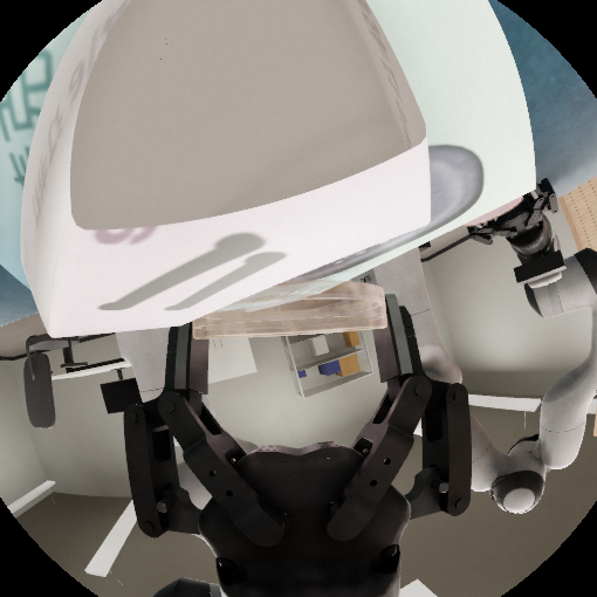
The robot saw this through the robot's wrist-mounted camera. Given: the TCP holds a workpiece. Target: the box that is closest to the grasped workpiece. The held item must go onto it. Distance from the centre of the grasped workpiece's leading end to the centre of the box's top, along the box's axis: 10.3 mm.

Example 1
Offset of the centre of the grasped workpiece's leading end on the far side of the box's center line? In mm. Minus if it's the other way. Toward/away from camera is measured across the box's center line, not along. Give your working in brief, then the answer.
Leading end at (288, 301), box at (281, 258)
Gap along the axis ≈ 10.3 mm
Pushed straight on, it lands at (282, 279)
Its miss has a component of 19.9 px away from the camera
Scale that way ≈ 0.68 px/mm
Offset = 19.9 / 0.68 = 29.3 mm
=> +29.3

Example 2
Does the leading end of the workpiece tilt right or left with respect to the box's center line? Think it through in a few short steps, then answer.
Leading end at (288, 301)
10 mm back along its center line: (289, 323)
If it were straight, that would be at (294, 323)
The difference has a component of 4.7 px left
At about 2.27 px/mm, that's 4.7 / 2.27 = 2.1 mm
Its rear end leans asin(2.1 / 10) = 12° that way, so its leading end points right
=> Right

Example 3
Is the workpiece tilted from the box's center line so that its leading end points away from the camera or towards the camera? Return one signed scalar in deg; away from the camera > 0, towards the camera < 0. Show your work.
If it were straight, the workpiece would be seen about 82° from end-on
It's seen about 82° from end-on
Its rear end leans 82 - 82 = 0°
=> 0
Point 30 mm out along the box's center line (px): (305, 346)
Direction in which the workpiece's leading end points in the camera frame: [-0.06, -0.99, 0.14]
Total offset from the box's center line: 29.4 mm
